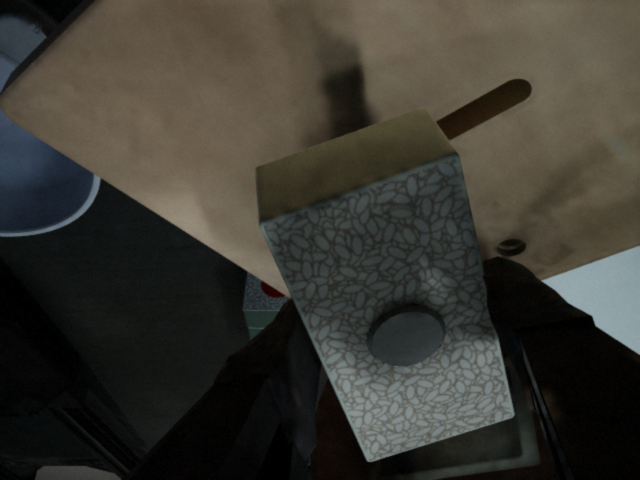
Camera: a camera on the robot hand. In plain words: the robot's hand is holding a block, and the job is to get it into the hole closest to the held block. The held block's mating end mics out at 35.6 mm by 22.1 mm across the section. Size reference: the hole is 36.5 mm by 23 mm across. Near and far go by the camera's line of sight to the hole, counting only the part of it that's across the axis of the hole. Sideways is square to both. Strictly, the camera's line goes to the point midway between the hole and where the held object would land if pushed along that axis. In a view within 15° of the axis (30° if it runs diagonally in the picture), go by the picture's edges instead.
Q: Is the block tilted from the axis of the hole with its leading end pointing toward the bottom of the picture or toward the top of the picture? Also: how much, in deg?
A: down, 19 deg

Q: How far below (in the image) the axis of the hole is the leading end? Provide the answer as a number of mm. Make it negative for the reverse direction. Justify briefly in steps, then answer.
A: Leading end at (428, 405), hole at (444, 421)
Gap along the axis ≈ 10.4 mm
Pushed straight in, it lands at (445, 420)
Its miss has a component of 1.4 px toward the top of the picture
Scale that way ≈ 3.96 px/mm
Offset = 1.4 / 3.96 = 0.4 mm
Answer: -0.4

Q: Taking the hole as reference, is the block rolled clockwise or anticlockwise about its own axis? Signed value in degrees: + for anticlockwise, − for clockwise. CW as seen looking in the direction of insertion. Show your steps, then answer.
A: Across its leading end, its midline runs from (359, 427) to (499, 382)
Matched to the hole, that would run from (358, 410) to (503, 399)
So it's rolled about 17° anticlockwise
Answer: 17

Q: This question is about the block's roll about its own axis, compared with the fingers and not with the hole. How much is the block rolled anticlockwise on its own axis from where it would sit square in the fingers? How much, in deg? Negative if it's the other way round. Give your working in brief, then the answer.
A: Across its leading end, its midline runs from (359, 427) to (499, 382)
Square in the fingers, that would run from (358, 414) to (503, 395)
So it's rolled about 13° anticlockwise
Answer: 13
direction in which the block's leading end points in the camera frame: [0.31, 0.78, 0.55]
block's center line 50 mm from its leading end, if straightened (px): (322, 308)
